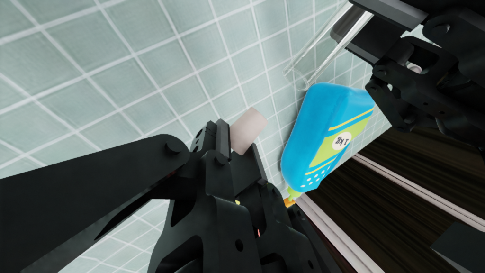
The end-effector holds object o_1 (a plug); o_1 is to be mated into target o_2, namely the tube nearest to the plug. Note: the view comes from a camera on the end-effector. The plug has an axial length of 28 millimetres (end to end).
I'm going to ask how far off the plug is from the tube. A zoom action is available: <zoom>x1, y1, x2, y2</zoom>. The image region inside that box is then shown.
<zoom>200, 50, 330, 180</zoom>
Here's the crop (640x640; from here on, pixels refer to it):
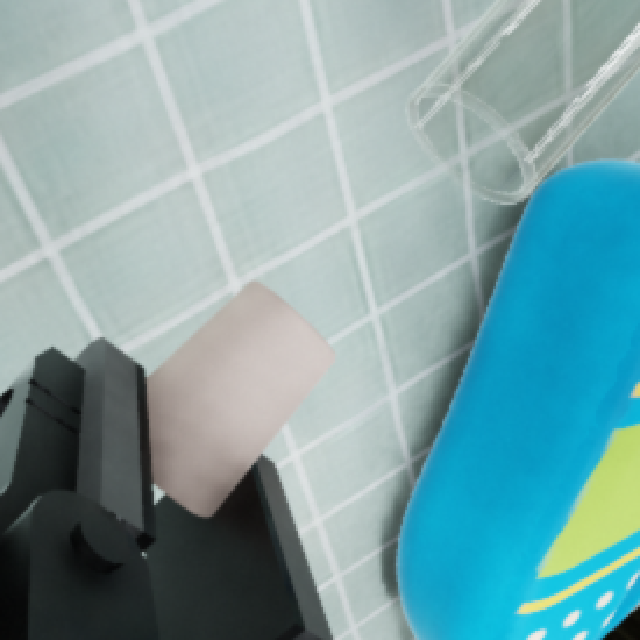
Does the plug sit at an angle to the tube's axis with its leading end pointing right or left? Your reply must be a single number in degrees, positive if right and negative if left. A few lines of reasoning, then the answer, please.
Leading end at (295, 318)
20 mm back along its center line: (193, 428)
If it were straight, that would be at (195, 430)
The difference has a component of 2.6 px left
At about 7.45 px/mm, that's 2.6 / 7.45 = 0.3 mm
Its tail end leans asin(0.3 / 20) = 1° that way, so its leading end points right
=> +1
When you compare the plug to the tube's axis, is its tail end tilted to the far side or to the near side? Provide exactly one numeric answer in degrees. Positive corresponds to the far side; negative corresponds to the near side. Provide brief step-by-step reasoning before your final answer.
If it were straight, the plug would be seen about 82° from end-on
It's seen about 84° from end-on
Its tail end leans 84 - 82 = 2° to the far side, so its leading end points to the near side
=> +2
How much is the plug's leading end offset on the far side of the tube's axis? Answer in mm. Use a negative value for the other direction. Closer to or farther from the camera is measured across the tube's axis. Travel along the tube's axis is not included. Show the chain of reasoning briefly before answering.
Leading end at (295, 318), tube at (465, 150)
Gap along the axis ≈ 29.2 mm
Pushed straight in, it lands at (445, 150)
Its miss has a component of 13.2 px to the far side
Scale that way ≈ 3.52 px/mm
Offset = 13.2 / 3.52 = 3.8 mm
=> +3.8
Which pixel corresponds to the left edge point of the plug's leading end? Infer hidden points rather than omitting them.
(252, 278)
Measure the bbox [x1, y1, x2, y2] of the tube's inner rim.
[412, 97, 521, 198]
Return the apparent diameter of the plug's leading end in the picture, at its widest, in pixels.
118
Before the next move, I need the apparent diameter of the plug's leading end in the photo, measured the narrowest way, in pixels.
12
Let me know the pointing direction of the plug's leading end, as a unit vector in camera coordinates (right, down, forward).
[0.68, -0.73, -0.08]
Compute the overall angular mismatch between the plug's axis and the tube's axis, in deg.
2
